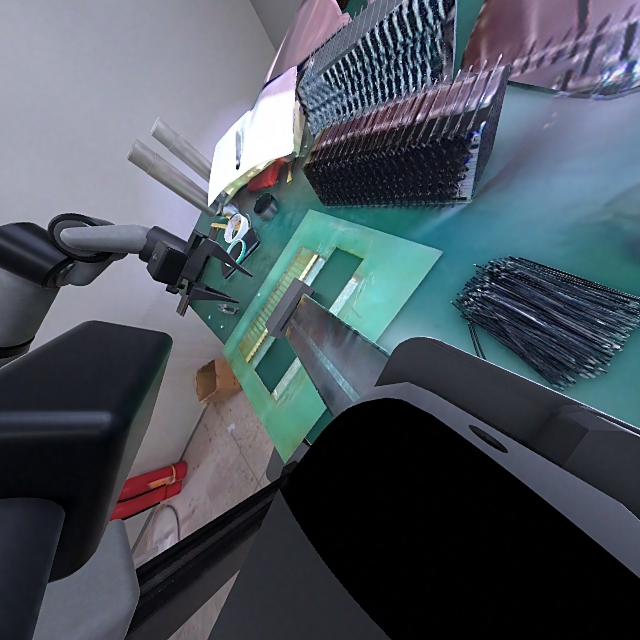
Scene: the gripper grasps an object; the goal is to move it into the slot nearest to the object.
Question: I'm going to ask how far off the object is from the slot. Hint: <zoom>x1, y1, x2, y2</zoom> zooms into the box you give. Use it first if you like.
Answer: <zoom>240, 260, 410, 430</zoom>
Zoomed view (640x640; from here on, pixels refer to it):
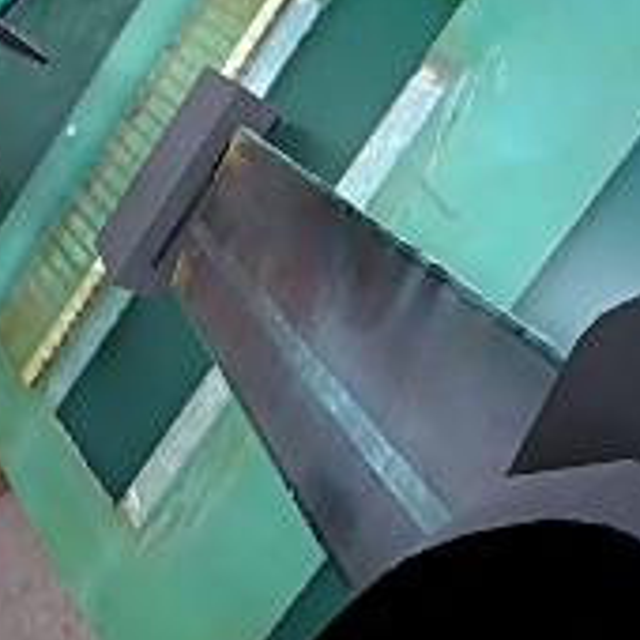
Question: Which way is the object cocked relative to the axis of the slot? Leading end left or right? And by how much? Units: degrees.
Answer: Right, 1 deg
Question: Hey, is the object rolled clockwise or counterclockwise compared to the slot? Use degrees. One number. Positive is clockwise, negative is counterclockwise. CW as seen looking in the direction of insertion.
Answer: -10
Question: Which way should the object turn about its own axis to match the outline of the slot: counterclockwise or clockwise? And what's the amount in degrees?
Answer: Clockwise, 10 deg
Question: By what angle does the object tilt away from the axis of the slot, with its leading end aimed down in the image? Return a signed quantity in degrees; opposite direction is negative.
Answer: 1
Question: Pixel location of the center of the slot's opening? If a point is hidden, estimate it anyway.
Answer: (197, 198)
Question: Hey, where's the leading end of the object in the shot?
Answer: (206, 206)
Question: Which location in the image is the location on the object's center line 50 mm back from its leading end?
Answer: (248, 255)
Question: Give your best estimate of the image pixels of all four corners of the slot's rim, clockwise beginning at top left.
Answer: (240, 124), (247, 129), (155, 270), (147, 266)
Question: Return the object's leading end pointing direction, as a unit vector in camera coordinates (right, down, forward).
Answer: [-0.40, -0.35, 0.85]
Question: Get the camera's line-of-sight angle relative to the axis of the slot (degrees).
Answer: 26 deg
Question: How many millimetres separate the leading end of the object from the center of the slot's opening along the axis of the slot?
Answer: Unclear from this far: about 0 to 25 mm. A closer look would settle it.
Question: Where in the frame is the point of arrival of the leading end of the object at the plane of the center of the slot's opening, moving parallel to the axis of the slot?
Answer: (195, 194)
